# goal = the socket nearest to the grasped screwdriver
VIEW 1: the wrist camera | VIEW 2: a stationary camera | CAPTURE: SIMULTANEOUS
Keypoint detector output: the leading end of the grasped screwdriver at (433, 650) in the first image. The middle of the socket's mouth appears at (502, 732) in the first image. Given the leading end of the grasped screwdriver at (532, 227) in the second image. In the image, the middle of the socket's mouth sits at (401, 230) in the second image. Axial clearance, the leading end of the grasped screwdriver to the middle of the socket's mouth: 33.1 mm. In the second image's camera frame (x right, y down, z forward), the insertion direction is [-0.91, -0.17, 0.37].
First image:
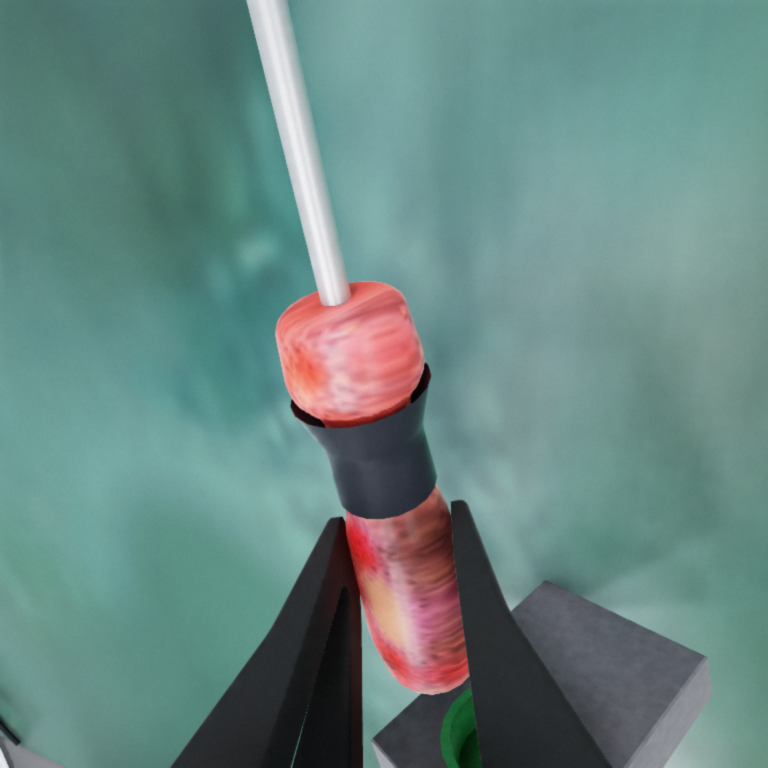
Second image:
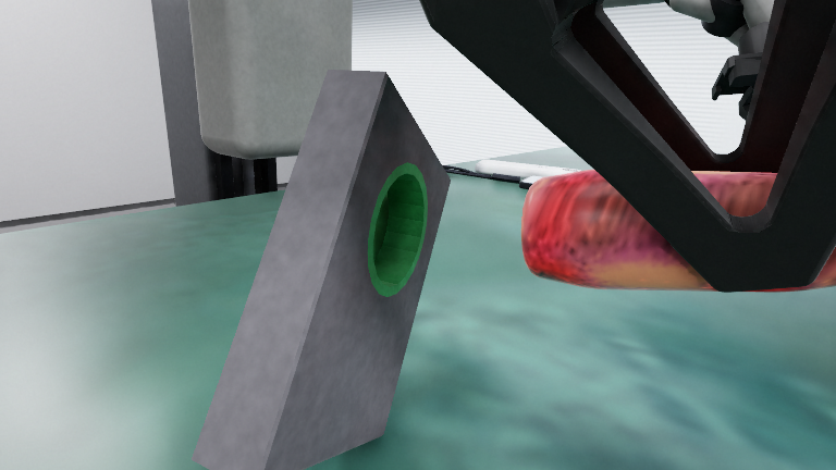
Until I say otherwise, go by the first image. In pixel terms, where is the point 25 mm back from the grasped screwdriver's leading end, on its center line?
(417, 592)
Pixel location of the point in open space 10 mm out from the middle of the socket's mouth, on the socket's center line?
(495, 707)
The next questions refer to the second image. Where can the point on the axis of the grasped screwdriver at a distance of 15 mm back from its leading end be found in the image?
(592, 229)
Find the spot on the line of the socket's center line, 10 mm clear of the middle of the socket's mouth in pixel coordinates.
(435, 236)
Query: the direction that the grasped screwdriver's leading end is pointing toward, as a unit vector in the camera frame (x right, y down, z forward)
[-0.86, -0.03, 0.52]
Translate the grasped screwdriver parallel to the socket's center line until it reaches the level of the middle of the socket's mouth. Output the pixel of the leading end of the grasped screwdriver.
(419, 209)
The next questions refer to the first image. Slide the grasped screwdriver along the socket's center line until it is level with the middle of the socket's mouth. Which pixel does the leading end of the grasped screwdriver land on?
(459, 737)
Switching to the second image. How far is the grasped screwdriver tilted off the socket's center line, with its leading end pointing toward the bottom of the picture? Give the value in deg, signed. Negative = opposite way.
+8
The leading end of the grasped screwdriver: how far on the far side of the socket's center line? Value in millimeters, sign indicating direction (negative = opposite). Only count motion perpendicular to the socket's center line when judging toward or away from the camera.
+10
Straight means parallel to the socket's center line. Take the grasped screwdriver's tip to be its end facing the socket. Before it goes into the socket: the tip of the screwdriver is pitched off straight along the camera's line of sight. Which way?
Away from the lens
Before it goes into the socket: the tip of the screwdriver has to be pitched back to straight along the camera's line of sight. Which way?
Toward the lens
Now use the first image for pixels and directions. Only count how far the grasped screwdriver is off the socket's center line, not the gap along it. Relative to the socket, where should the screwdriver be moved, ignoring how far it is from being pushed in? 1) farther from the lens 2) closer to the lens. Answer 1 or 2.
2
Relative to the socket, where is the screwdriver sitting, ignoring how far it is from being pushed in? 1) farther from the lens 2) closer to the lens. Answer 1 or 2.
1
